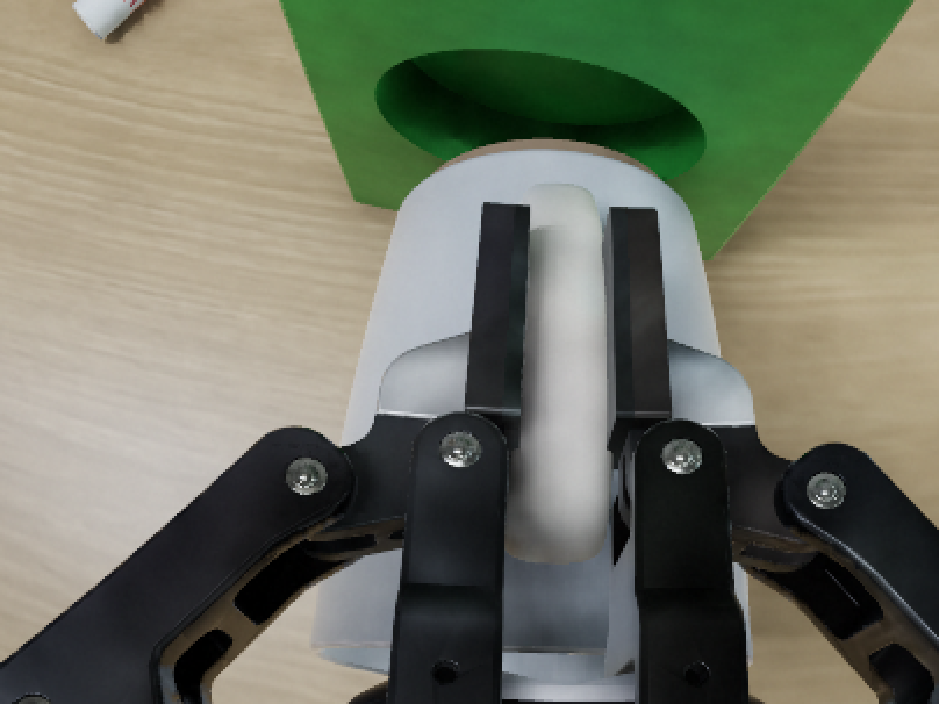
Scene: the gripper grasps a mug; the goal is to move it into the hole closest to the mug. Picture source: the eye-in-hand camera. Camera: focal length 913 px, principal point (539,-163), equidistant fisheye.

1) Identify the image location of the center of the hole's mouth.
(538,131)
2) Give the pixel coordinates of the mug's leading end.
(545,217)
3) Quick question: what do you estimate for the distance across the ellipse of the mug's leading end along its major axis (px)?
257 px
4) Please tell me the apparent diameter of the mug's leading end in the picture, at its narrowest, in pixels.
142 px
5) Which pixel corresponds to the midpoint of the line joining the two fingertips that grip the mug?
(565,240)
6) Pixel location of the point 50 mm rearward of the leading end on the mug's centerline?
(541,381)
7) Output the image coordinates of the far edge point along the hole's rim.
(530,185)
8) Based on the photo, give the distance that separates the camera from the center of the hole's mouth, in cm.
23.1 cm
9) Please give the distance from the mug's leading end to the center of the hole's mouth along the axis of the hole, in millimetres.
12.2 mm
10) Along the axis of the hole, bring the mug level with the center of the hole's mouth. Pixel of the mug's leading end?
(552,176)
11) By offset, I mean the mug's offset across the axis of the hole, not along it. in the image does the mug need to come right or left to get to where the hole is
left
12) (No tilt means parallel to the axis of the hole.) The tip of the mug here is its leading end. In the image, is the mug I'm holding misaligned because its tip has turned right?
No
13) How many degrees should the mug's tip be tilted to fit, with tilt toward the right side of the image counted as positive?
6°
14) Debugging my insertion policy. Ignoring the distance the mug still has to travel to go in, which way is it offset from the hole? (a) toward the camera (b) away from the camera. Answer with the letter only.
b
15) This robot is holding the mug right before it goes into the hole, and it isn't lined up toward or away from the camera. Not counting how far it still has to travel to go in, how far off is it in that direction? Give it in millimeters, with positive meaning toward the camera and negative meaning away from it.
-30.9 mm
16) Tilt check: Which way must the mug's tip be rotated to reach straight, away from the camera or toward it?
The tip must be rotated 17° toward the camera.
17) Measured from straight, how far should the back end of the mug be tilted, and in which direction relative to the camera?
17°, away from the camera
